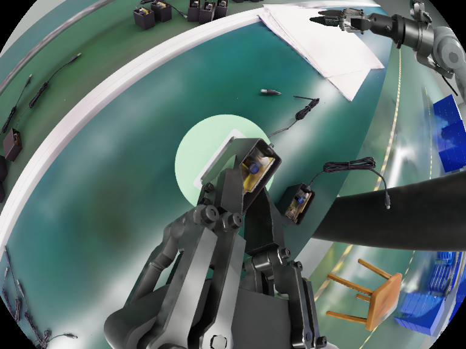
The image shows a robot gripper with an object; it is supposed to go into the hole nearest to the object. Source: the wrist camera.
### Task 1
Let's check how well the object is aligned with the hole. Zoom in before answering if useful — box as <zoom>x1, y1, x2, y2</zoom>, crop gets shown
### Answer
<zoom>170, 110, 280, 220</zoom>
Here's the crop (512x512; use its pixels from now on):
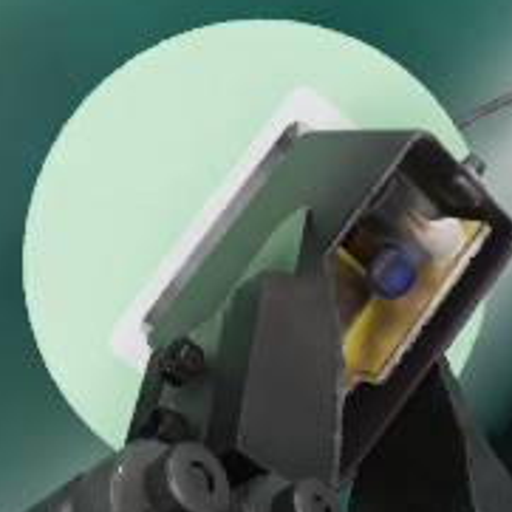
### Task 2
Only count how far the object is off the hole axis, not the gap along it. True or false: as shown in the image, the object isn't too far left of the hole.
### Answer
False
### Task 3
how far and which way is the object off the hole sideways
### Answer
1.4 mm left
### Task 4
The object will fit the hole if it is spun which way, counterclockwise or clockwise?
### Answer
counterclockwise
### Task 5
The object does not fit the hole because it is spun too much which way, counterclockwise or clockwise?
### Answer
clockwise
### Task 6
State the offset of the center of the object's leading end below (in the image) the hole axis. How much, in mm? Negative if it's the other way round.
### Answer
+0.8
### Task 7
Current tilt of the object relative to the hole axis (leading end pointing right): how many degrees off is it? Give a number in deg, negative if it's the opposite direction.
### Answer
-9
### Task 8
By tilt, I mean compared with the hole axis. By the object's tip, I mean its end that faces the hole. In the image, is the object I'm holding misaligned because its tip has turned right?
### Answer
No
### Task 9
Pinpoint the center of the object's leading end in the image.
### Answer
(275, 274)
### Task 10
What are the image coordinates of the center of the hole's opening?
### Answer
(272, 264)
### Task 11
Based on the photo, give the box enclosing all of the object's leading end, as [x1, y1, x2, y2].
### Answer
[138, 124, 399, 420]
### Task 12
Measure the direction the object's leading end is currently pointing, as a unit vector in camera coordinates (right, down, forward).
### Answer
[-0.40, -0.17, 0.90]
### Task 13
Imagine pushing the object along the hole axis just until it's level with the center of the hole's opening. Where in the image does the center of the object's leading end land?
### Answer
(265, 268)
